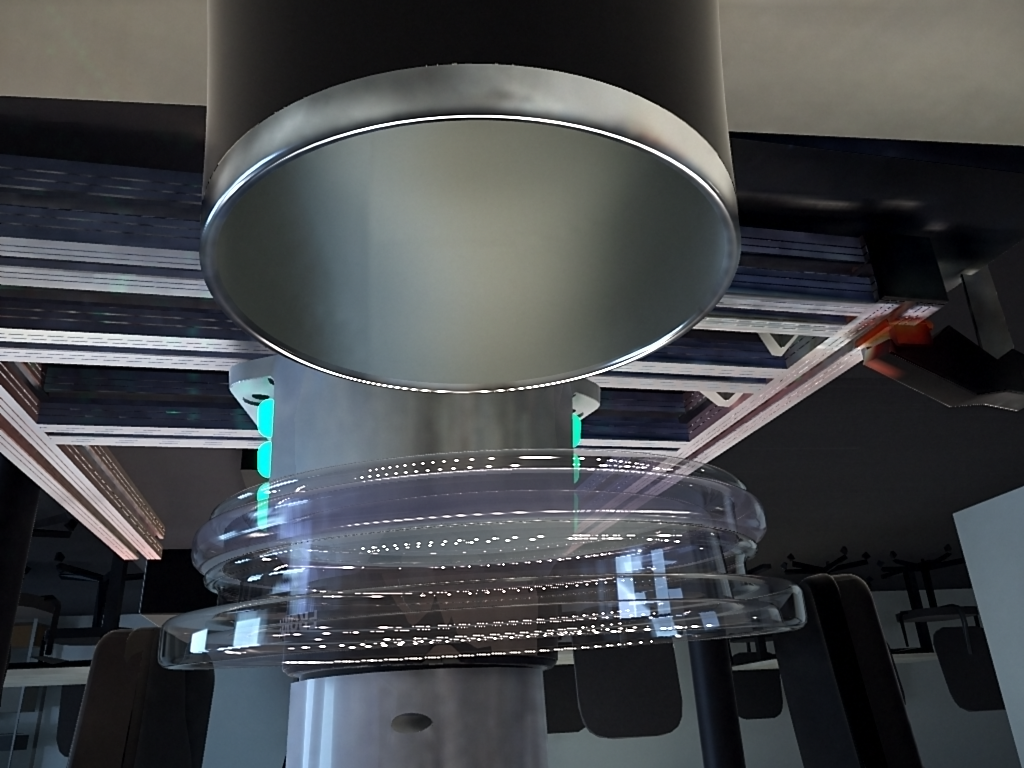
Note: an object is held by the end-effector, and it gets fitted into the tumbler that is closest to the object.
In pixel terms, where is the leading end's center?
(482, 515)

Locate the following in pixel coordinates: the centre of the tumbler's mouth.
(475, 294)

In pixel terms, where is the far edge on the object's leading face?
(483, 551)

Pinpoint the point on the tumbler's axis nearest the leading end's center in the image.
(482, 514)

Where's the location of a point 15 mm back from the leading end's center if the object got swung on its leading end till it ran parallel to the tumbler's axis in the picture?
(486, 630)

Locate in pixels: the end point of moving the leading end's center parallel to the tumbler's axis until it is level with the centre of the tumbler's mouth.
(475, 296)

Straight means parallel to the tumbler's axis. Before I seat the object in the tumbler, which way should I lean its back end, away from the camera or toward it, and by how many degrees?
Toward the camera, by 3 degrees.

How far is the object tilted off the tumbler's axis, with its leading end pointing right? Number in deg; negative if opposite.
-1
